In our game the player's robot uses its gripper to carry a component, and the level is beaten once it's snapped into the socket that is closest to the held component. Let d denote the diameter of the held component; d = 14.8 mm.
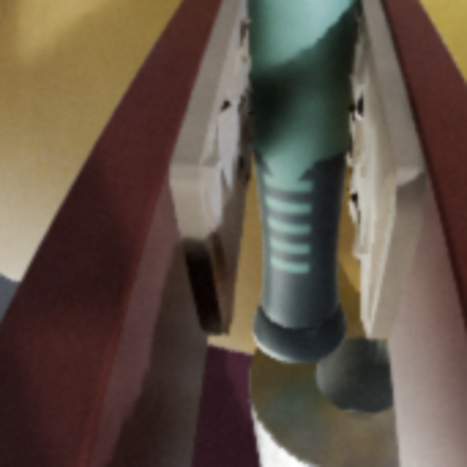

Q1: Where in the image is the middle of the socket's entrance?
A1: [364, 374]
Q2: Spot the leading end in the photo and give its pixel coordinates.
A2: [299, 338]
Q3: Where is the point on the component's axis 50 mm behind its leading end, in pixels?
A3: [302, 35]
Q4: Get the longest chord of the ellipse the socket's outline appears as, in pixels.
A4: 95 px
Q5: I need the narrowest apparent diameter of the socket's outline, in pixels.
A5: 77 px
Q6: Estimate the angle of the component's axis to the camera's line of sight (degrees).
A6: 43 degrees
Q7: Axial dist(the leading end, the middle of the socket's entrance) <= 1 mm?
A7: no
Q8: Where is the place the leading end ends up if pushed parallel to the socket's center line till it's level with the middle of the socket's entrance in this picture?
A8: [299, 366]
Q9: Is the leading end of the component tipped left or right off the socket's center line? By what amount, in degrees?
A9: right, 1 degree
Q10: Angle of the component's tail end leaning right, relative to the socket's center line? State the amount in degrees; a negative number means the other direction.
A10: -1
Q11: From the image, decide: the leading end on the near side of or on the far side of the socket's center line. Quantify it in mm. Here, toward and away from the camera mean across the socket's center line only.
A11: far side, 1 mm
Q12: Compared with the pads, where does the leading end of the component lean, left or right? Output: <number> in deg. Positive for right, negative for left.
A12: 0
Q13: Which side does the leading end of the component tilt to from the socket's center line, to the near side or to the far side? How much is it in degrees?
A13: near side, 9 degrees
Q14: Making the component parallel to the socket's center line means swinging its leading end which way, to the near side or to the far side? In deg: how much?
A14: far side, 9 degrees
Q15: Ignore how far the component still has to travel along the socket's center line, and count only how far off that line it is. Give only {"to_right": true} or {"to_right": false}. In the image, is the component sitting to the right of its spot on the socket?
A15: {"to_right": false}
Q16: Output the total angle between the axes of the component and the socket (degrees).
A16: 9 degrees
